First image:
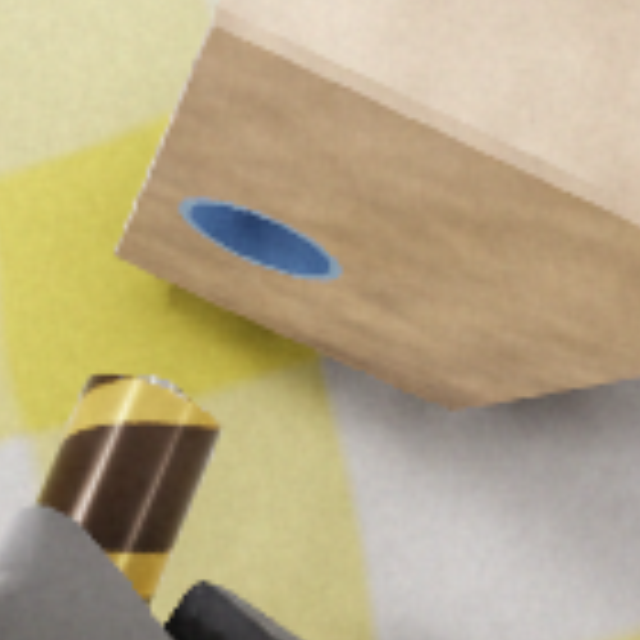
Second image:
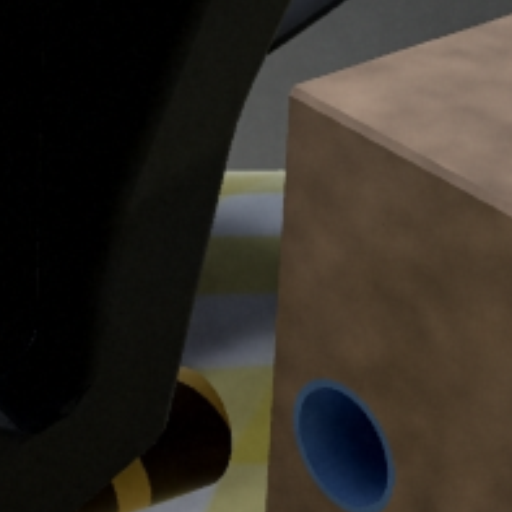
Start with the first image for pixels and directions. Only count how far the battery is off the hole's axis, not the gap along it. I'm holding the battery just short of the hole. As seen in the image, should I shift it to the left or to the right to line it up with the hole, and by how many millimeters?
To the right, 2.0 mm
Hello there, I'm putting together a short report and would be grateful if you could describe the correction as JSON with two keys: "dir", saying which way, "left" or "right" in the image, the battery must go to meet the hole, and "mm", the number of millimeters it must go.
{"dir": "right", "mm": 2.0}
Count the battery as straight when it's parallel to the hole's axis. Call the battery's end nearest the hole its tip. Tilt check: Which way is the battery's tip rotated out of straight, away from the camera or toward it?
The tip is rotated 9° away from the camera.
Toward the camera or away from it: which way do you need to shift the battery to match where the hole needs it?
Away
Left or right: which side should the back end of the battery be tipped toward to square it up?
Left
